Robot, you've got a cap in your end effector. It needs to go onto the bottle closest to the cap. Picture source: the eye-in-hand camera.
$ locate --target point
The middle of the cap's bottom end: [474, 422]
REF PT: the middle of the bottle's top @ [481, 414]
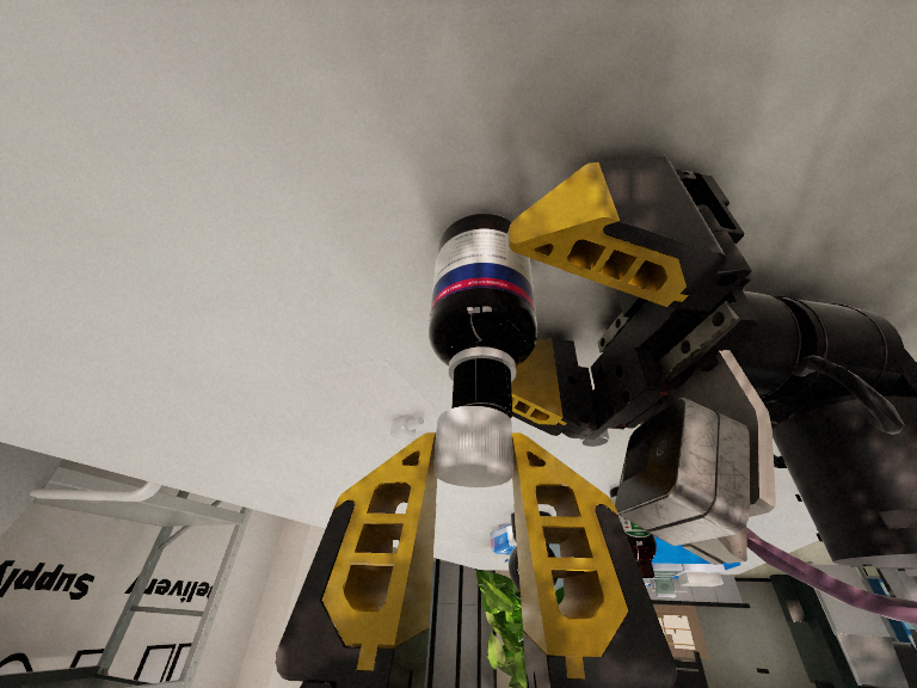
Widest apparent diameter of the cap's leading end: 75 px
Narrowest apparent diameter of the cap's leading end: 32 px
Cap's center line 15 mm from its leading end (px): [473, 463]
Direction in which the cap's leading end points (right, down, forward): [0.04, -0.80, 0.60]
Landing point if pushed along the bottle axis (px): [474, 411]
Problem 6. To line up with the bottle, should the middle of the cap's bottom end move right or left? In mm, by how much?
Right, 2.8 mm
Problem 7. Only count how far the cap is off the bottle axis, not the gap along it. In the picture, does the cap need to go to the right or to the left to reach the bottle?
It needs to go to the right.
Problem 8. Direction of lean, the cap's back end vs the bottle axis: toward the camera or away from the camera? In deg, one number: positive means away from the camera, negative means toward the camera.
-1
